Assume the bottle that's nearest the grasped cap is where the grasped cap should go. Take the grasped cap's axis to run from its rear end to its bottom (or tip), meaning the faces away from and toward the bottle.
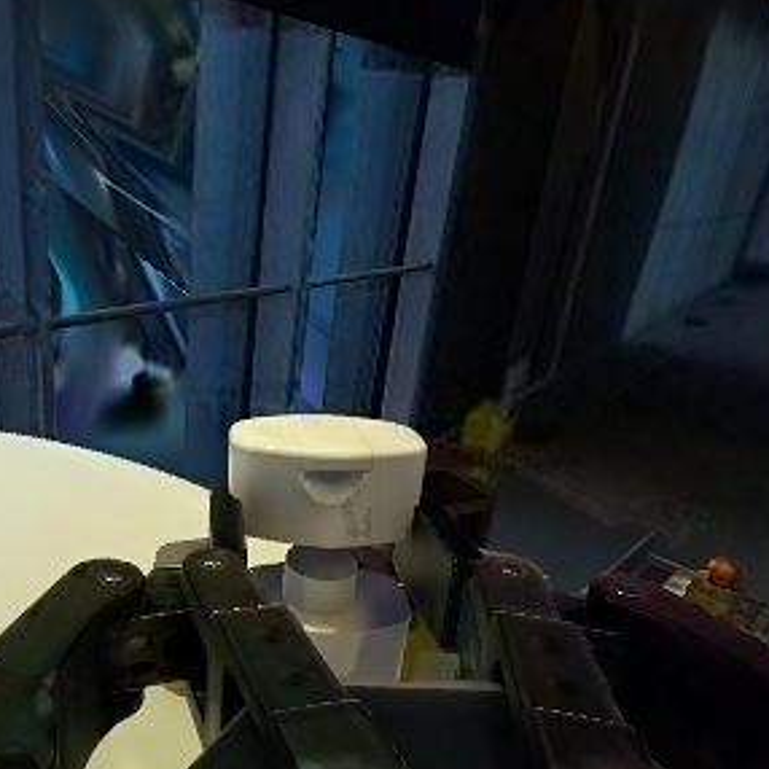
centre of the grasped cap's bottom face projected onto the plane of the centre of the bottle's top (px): (315,550)
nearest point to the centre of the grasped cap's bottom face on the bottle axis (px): (324,528)
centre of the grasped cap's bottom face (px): (319,519)
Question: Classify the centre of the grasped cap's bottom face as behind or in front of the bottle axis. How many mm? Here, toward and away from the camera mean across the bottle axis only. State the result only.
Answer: behind, 4 mm
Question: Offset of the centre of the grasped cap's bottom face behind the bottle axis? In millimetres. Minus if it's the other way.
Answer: 4
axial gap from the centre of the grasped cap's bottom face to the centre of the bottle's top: 9 mm
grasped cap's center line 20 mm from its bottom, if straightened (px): (326,446)
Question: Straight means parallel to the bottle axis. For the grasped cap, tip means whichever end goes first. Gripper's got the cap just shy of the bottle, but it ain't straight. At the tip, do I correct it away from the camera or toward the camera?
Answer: Away
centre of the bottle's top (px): (321,559)
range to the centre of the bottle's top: 17.1 cm
